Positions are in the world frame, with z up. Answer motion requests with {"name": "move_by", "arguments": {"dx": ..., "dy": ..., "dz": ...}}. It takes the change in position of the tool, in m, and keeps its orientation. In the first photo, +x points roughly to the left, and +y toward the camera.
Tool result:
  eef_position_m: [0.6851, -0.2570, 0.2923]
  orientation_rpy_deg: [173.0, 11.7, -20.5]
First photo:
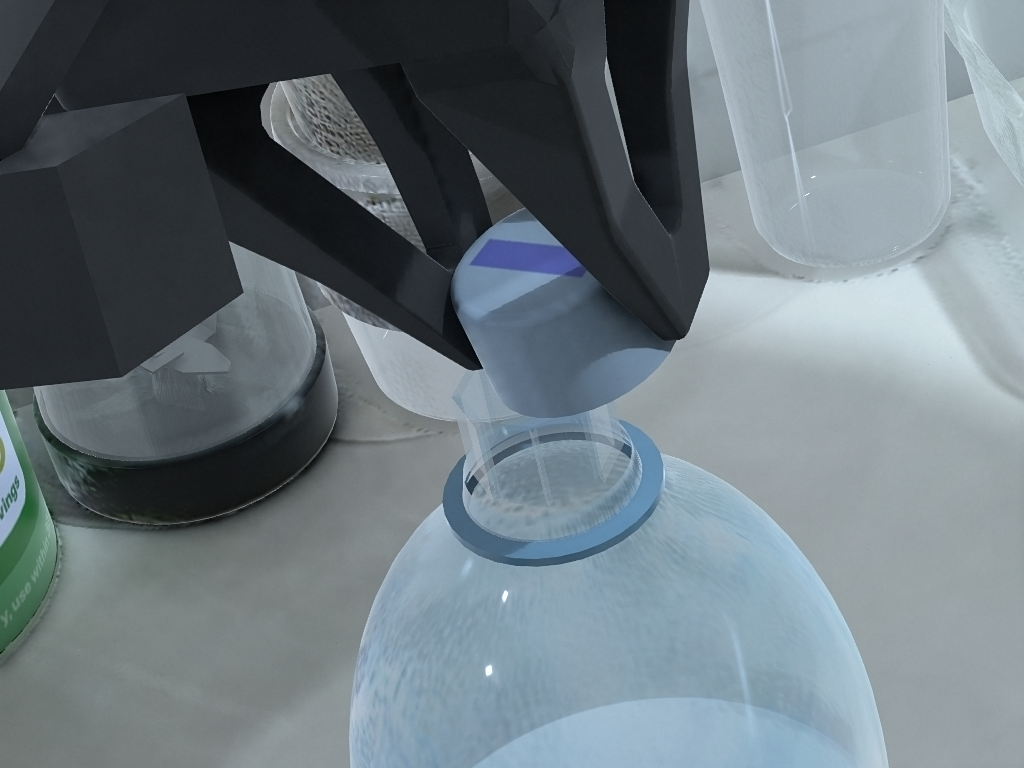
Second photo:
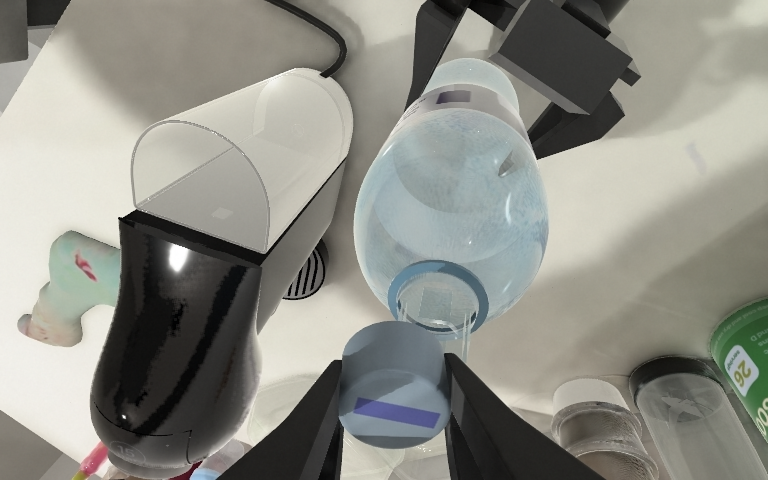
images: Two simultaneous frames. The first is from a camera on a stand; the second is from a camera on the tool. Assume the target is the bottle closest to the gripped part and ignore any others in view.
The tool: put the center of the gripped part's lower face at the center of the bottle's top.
{"name": "move_by", "arguments": {"dx": 0.0093, "dy": -0.0028, "dz": -0.0070}}
